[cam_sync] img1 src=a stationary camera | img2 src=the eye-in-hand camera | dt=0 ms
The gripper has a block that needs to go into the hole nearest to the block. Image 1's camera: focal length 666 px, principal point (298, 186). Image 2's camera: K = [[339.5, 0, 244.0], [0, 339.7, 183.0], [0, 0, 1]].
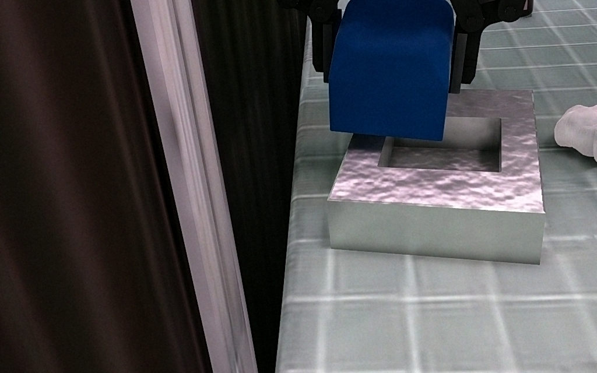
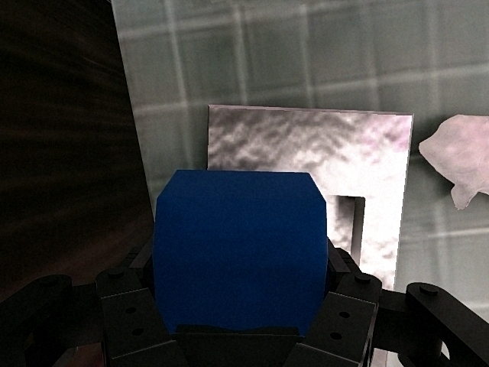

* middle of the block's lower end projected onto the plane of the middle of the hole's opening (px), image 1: (392, 128)
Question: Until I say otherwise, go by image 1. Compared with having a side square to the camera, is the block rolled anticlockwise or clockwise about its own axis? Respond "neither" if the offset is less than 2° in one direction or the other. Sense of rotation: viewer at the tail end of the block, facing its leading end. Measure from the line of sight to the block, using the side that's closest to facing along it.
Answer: clockwise
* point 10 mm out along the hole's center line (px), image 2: (300, 258)
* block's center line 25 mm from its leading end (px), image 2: (240, 258)
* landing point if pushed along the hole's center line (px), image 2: (244, 223)
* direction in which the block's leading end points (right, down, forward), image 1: [0.06, 0.72, 0.69]
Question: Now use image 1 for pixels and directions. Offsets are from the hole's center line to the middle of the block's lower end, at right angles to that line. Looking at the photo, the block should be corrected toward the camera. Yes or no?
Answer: Yes
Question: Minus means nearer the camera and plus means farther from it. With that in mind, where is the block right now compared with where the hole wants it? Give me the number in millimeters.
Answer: +17 mm
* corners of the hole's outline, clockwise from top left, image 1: (392, 115), (501, 117), (501, 172), (376, 166)
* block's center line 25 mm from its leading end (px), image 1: (393, 67)
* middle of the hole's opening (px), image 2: (298, 252)
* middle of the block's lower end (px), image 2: (241, 231)
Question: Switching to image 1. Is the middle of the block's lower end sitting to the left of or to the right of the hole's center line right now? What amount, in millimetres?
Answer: 29 mm left
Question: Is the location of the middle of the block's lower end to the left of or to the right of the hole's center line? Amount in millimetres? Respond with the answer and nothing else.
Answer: 29 mm left
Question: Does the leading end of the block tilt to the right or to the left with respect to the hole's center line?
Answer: left
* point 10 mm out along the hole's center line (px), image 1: (442, 125)
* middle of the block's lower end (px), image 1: (391, 102)
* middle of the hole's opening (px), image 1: (442, 141)
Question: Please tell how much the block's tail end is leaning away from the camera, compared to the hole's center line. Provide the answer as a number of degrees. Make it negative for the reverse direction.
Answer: -12
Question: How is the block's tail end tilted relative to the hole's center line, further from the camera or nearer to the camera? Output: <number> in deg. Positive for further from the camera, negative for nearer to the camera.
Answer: -12
